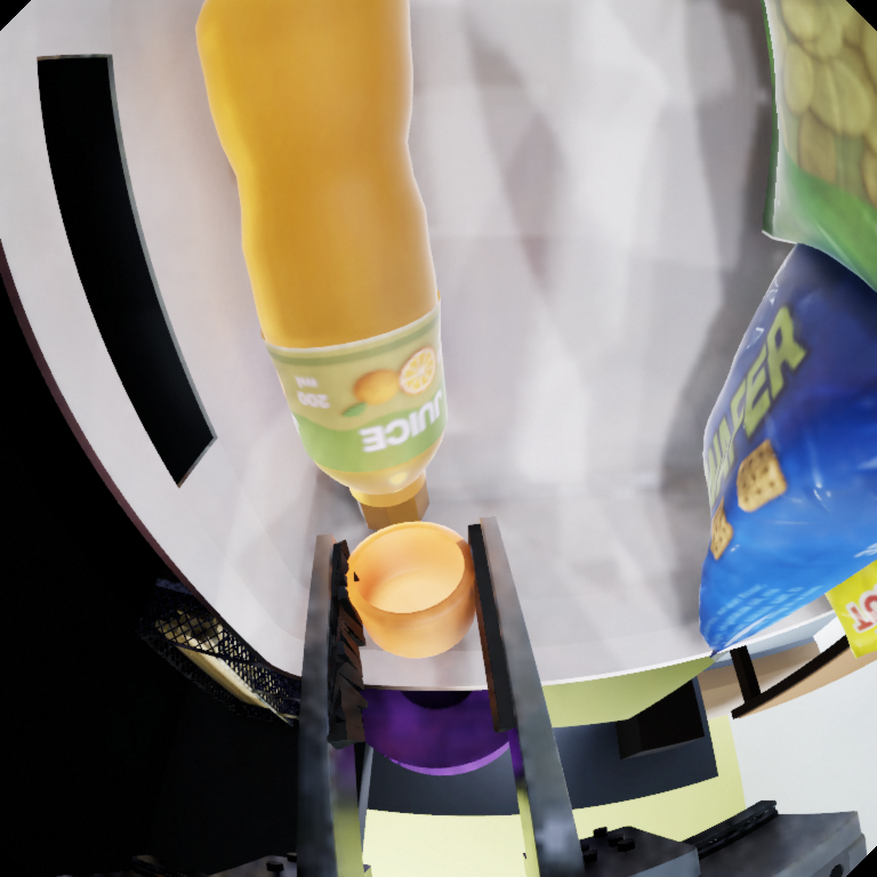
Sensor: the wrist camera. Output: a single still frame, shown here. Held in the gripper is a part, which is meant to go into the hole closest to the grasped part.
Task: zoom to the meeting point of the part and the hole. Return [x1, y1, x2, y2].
[280, 560, 560, 840]
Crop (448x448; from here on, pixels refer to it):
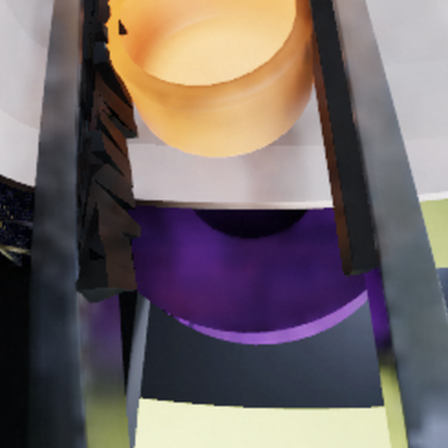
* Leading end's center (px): [224, 83]
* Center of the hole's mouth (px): [251, 175]
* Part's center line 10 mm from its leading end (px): [215, 48]
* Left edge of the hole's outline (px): [184, 190]
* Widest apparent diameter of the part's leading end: 178 px
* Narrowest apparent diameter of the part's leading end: 142 px
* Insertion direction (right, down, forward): [0.08, 0.78, 0.62]
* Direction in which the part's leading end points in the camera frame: [0.11, 0.84, 0.53]
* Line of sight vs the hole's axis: 20°
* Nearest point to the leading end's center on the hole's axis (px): [224, 71]
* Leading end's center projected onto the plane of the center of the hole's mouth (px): [251, 184]
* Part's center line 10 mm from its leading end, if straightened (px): [216, 54]

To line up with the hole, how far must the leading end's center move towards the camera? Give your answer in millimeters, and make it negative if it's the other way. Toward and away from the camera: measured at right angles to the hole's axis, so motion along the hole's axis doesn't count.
-2

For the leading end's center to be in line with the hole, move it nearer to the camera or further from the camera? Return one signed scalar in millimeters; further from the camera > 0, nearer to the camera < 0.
2

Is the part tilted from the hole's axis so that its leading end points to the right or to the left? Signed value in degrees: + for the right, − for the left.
0

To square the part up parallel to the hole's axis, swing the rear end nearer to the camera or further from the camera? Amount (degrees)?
7° nearer
